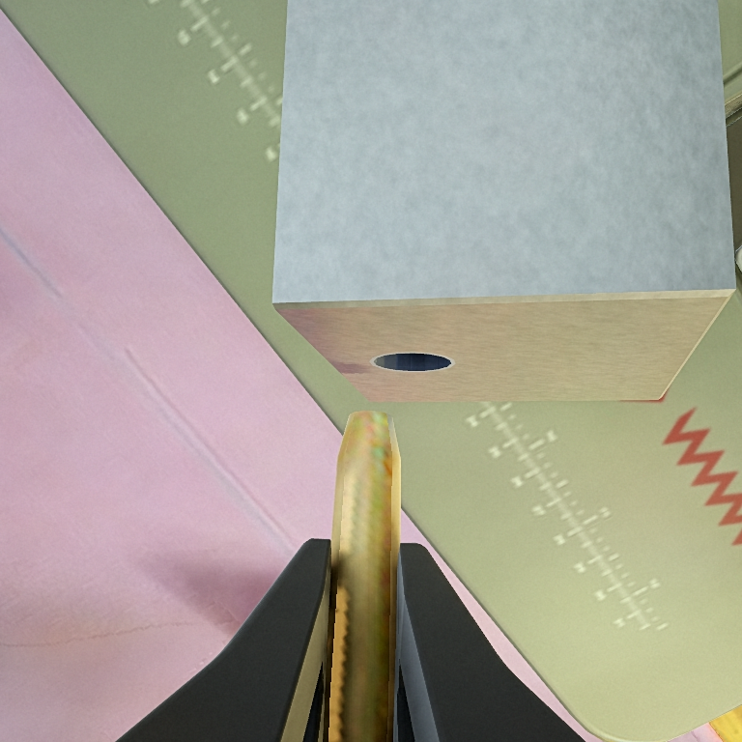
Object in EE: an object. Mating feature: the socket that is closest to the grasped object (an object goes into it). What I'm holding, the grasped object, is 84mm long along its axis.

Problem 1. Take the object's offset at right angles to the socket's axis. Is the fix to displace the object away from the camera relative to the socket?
No

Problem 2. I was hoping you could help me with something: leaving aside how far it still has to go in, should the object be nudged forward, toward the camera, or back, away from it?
forward

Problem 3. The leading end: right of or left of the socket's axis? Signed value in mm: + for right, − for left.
-5.5

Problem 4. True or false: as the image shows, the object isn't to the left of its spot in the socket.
False

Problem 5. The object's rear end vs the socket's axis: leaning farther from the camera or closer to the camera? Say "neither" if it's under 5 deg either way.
Closer
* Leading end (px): (370, 411)
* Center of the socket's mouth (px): (412, 362)
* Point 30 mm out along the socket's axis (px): (408, 594)
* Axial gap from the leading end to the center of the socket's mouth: 5.9 mm
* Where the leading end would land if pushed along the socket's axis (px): (372, 369)
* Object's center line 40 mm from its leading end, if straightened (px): (362, 720)
